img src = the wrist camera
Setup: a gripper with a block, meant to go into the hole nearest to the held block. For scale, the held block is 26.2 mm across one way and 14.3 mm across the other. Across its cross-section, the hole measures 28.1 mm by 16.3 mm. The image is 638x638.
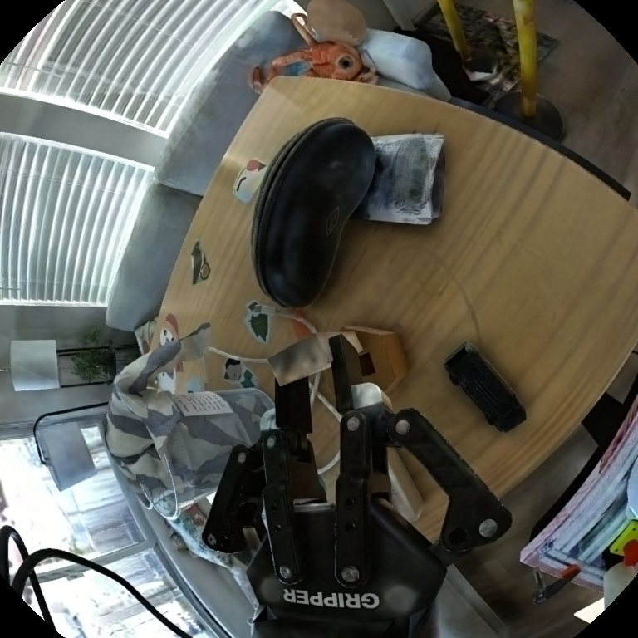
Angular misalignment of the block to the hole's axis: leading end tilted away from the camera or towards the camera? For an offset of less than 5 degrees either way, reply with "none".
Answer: away

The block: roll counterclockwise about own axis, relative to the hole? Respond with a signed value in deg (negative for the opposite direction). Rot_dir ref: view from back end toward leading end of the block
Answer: 8

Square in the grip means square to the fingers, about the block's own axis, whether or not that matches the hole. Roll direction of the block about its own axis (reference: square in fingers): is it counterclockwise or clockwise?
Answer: counterclockwise

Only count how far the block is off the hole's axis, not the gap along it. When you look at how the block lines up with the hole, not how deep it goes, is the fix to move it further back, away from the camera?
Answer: No

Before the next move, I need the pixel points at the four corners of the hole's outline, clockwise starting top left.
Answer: (335, 362), (368, 351), (376, 373), (342, 383)

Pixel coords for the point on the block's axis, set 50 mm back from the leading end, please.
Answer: (316, 355)

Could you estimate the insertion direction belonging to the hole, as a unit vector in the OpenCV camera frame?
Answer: [0.56, 0.01, 0.83]

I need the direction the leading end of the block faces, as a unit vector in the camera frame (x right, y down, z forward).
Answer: [0.35, 0.04, 0.94]

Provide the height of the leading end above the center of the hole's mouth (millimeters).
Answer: 6.5 mm

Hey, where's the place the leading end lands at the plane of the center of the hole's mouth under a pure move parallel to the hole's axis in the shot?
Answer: (347, 348)

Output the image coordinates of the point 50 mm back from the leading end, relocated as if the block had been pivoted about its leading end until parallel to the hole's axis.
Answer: (296, 357)
